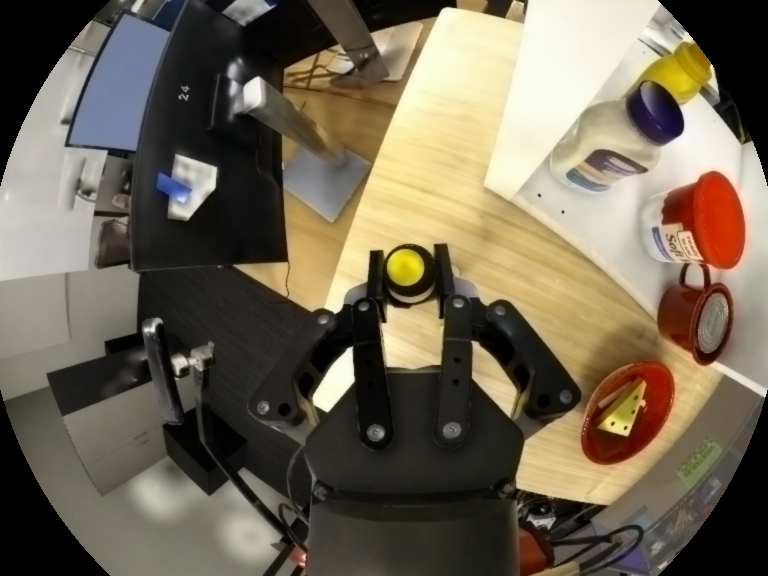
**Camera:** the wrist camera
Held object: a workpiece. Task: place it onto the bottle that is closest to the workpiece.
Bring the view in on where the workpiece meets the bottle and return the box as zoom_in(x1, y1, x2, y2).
zoom_in(360, 230, 470, 340)
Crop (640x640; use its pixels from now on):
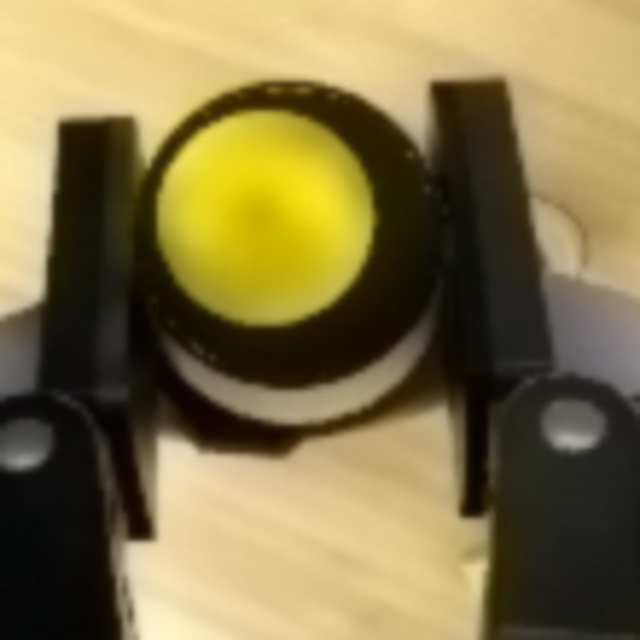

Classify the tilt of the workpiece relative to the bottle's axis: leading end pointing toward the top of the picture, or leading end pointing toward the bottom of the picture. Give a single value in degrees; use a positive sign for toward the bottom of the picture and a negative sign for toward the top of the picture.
12

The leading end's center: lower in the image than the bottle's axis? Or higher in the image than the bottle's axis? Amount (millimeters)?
10.0 mm higher

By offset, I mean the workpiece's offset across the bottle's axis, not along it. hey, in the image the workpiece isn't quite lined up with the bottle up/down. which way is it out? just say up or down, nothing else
up
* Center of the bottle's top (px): (245, 350)
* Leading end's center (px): (293, 270)
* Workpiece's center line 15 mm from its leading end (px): (290, 249)
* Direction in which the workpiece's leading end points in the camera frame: [0.11, 0.10, 0.99]

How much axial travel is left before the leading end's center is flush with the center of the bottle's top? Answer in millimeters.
Unclear when looking along the axis: probably 6 to 25 mm. A side view would help.
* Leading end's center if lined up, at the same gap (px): (222, 363)
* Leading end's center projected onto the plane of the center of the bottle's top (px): (312, 263)
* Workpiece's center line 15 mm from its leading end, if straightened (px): (266, 281)
